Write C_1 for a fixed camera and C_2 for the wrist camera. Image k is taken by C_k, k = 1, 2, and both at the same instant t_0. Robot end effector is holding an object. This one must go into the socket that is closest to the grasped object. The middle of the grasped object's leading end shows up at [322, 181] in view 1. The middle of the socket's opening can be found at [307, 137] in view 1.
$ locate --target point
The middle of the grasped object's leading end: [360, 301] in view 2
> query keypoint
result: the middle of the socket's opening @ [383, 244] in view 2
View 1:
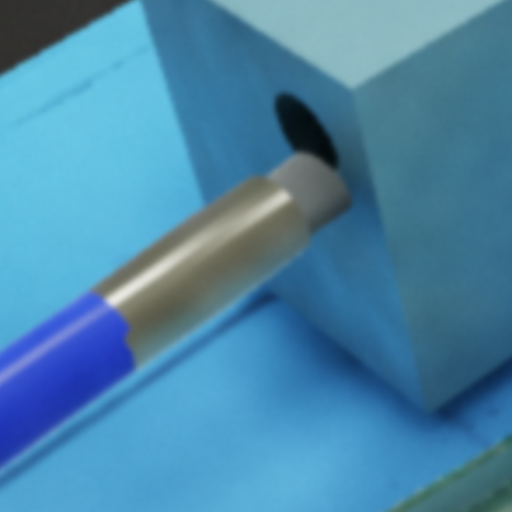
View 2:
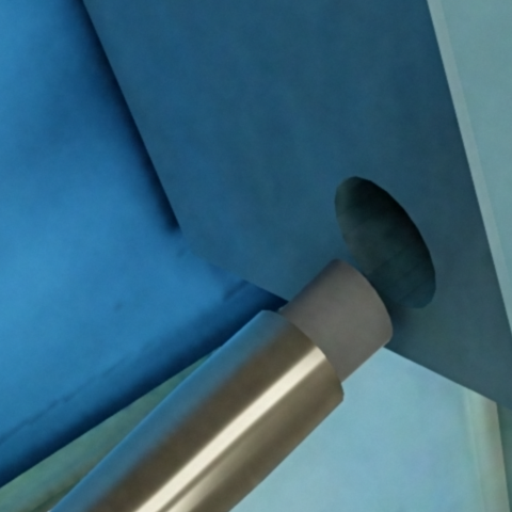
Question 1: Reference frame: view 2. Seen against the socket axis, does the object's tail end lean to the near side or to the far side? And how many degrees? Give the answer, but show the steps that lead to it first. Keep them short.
If it were straight, the object would be seen about 66° from end-on
It's seen about 69° from end-on
Its tail end leans 69 - 66 = 3° to the far side, so its leading end points to the near side
Answer: 3 deg to the far side
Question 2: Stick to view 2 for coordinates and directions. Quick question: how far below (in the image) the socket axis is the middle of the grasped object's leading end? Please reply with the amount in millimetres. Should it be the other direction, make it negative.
+2.2
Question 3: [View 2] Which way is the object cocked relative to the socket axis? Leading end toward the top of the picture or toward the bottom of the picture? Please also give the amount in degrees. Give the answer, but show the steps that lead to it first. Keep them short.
Leading end at [360, 301]
10 mm back along its center line: [260, 395]
If it were straight, that would be at [252, 382]
The difference has a component of 15.8 px toward the bottom of the picture
At about 14.13 px/mm, that's 15.8 / 14.13 = 1.1 mm
Its tail end leans asin(1.1 / 10) = 6° that way, so its leading end points toward the top of the picture
Answer: 6 deg up
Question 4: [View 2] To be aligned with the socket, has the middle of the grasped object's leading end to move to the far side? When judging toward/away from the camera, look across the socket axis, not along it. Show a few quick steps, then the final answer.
View 2: leading end at [360, 301], socket at [383, 244]
View 1: leading end at [322, 181], socket at [307, 137]
Let g be the gap along the axis, d the offset away from view 2's camera, and s the offset downward in view 2
s ≈ 2.2 mm
In view 2 it looks 3.6 mm out along the axis: 0.9 g + 0.44 d - 0.01 s = 3.6
In view 1 it looks 4.5 mm across the axis (down is positive): 1.0 d + 0.02 s = 4.5
Solving: g = 1.8 mm, d = 4.5 mm
Answer: no
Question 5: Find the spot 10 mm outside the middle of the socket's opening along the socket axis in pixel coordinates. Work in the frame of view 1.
[226, 186]
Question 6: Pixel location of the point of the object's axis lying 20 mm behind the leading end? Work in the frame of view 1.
[169, 290]
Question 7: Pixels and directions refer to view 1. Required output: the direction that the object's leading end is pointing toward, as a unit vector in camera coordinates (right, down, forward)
[0.67, -0.55, 0.49]
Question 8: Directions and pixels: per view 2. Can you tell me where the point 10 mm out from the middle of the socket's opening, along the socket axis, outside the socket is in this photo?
[271, 328]
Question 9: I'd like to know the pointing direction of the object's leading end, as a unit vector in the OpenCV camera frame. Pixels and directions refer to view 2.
[0.73, -0.68, 0.08]
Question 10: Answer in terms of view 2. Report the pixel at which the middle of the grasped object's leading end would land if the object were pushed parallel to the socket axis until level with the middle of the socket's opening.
[379, 286]
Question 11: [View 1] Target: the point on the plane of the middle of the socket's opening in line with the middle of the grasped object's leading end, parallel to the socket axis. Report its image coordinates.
[337, 172]
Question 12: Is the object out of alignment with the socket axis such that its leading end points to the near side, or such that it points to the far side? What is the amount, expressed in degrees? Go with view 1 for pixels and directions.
6 deg to the far side
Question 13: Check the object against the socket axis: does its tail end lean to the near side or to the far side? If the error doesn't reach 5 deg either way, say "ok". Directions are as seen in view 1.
near side
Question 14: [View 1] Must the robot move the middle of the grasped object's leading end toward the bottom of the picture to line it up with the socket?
no
